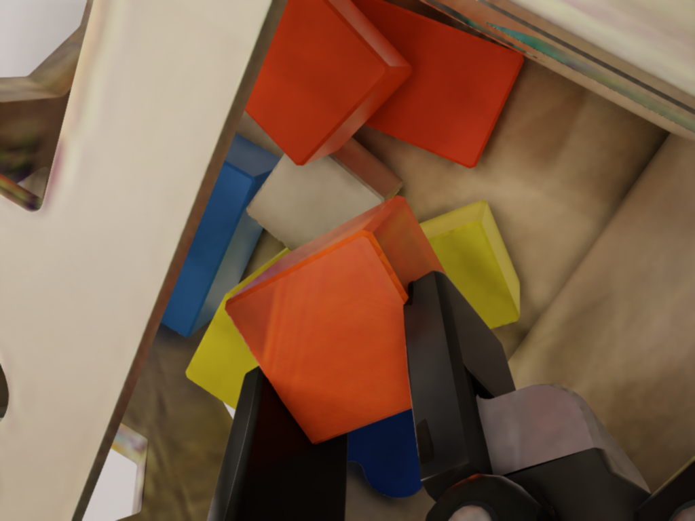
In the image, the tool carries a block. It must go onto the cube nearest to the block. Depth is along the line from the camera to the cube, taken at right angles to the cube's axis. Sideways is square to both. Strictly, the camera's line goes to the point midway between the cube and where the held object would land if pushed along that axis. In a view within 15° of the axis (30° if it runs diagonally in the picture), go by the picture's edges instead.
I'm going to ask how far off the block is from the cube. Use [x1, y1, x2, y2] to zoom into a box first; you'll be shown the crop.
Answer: [190, 20, 590, 420]
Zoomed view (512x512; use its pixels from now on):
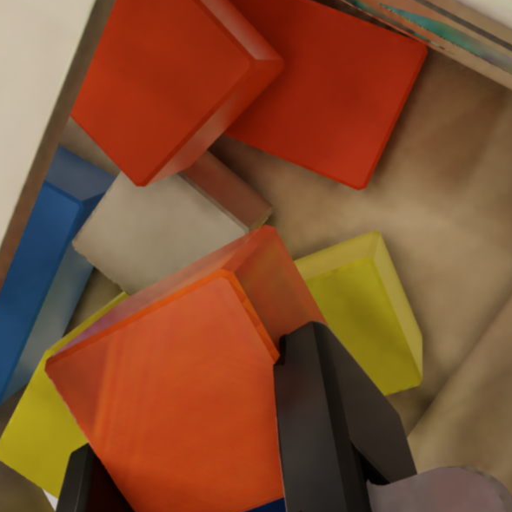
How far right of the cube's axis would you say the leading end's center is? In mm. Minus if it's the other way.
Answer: -15.1
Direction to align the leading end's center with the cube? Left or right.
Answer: right
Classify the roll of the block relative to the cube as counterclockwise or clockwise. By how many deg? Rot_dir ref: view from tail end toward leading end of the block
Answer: counterclockwise, 6°
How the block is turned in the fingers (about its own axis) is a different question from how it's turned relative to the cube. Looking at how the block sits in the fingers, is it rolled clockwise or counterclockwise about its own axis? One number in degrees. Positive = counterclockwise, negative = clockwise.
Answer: -4
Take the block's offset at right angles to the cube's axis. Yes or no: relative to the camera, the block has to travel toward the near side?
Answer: No
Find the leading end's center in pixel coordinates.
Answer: (236, 341)
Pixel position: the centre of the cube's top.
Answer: (330, 344)
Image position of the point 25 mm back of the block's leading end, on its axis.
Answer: (193, 407)
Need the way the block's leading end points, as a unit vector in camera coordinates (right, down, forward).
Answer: [0.26, -0.29, 0.92]
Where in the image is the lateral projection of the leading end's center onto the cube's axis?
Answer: (303, 429)
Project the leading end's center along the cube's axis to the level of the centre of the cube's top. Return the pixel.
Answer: (280, 276)
